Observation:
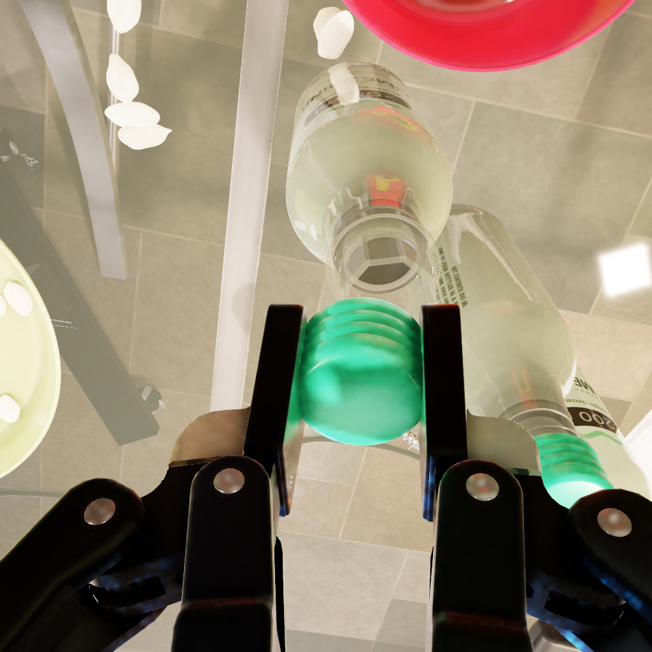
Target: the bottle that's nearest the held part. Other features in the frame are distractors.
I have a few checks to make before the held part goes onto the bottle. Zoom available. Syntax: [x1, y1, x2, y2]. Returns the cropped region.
[230, 220, 470, 460]
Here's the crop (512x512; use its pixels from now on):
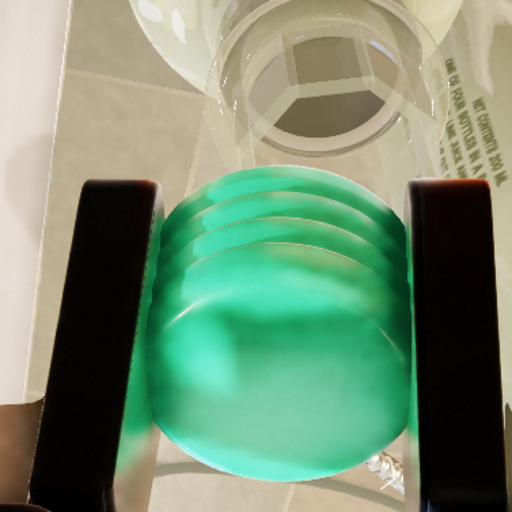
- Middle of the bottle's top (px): (340,172)
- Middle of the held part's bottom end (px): (284,268)
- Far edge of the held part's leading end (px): (301,366)
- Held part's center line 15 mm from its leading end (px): (278,375)
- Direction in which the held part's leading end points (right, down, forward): [0.07, -0.61, 0.79]
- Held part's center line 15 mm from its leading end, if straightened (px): (293,356)
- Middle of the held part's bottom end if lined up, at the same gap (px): (342,185)
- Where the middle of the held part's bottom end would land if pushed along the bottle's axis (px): (282,254)

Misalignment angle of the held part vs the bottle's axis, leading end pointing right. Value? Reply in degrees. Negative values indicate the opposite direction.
6

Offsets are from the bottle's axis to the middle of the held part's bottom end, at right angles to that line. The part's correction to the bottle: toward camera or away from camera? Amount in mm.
Toward camera, 8.1 mm.

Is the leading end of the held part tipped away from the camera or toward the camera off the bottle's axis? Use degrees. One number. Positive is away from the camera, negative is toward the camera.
-8

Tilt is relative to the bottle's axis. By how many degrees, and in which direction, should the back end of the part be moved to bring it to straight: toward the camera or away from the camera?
8°, toward the camera
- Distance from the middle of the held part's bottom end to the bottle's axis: 10.5 mm
